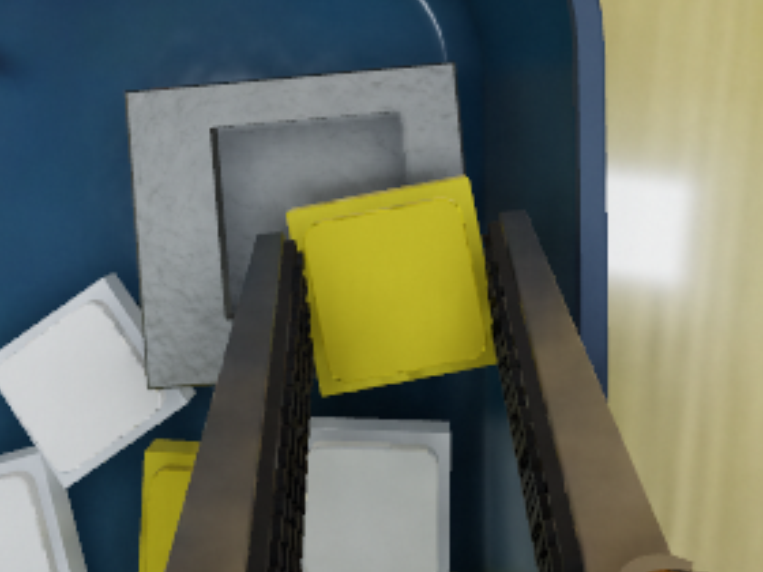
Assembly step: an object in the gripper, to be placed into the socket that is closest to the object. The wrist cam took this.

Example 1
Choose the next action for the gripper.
Roll the object 6 deg clockwise, as seen from its back end. Move the object 15.6 mm to the left and 10.2 mm toward the top of the picture. Then guide it straight in.
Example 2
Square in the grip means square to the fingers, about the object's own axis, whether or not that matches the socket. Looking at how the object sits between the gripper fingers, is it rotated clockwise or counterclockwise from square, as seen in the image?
Counterclockwise
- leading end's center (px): x=395, y=279
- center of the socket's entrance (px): x=313, y=215
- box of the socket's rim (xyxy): [209, 110, 418, 320]
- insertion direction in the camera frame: [0.06, 0.05, 1.00]
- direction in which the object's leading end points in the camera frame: [0.05, 0.04, 1.00]
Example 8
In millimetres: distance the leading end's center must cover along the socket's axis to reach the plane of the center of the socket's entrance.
Hard to tell when looking along the axis: roughly 3 to 25 mm. A side view would help.
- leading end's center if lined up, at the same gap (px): x=306, y=220
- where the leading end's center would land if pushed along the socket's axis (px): x=395, y=270
